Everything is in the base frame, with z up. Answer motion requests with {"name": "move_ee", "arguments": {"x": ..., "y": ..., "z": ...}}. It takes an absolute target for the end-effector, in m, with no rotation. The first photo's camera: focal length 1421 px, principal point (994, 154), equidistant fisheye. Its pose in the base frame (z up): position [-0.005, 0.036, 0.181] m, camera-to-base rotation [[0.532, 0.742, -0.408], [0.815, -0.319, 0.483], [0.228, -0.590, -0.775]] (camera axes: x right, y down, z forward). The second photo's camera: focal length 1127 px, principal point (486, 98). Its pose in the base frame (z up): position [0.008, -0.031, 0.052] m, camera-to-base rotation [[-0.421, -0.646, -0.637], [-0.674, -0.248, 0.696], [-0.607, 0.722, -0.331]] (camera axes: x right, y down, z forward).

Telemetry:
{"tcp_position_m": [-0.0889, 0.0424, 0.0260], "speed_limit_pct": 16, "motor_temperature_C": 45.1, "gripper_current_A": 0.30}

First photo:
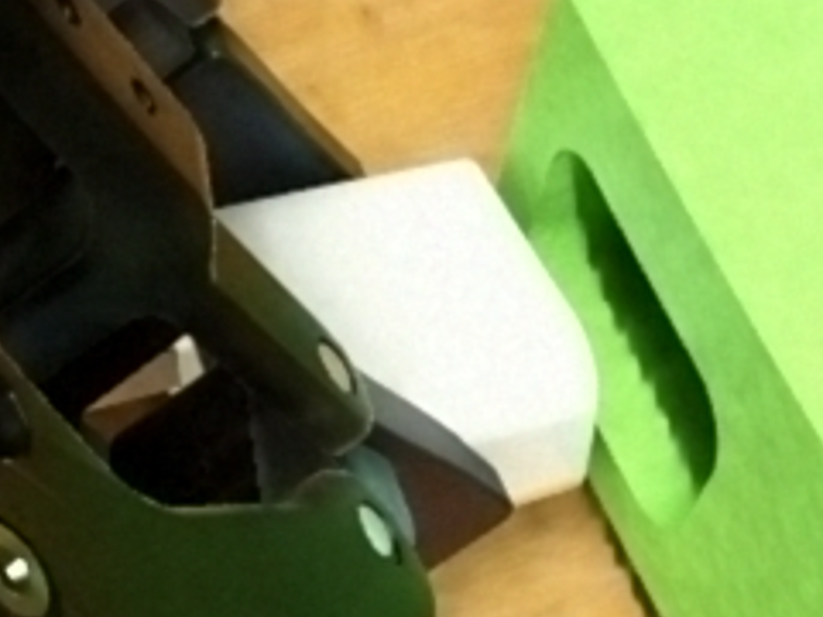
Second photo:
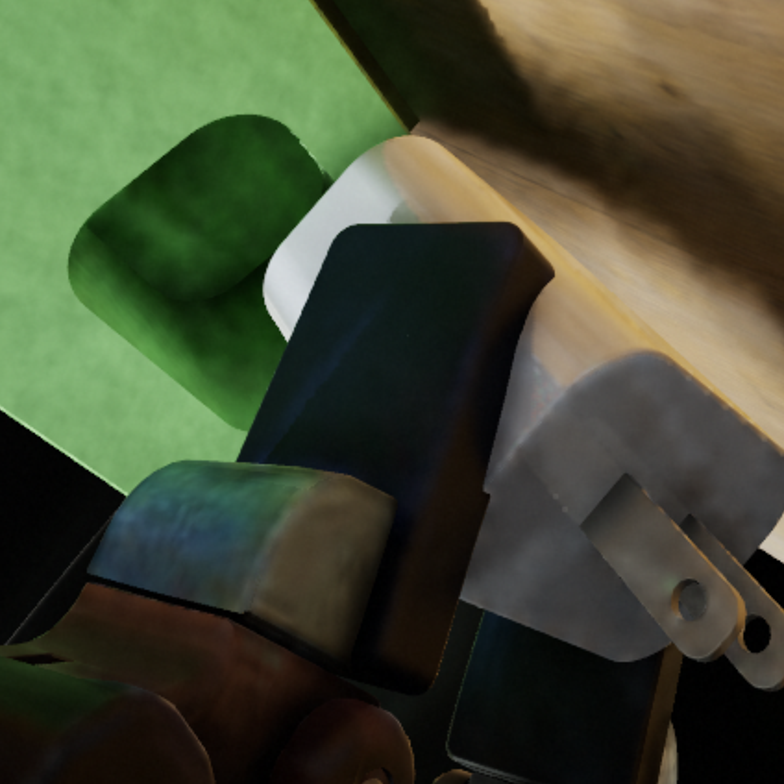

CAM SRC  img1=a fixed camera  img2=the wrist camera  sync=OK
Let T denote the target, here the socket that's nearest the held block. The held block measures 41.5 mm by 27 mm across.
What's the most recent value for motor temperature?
45.1 C

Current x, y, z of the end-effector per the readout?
[-0.0889, 0.0424, 0.0260]

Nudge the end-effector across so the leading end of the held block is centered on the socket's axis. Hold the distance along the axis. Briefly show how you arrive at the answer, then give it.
Now at [-0.0889, 0.0424, 0.0260]
Move by [0.0141, 0.0036, 0.0143]
x: -0.0889 + 0.0141 = -0.0748
y: 0.0424 + 0.0036 = 0.0460
z: 0.0260 + 0.0143 = 0.0403
Answer: {"name": "move_ee", "arguments": {"x": -0.0748, "y": 0.0460, "z": 0.0403}}
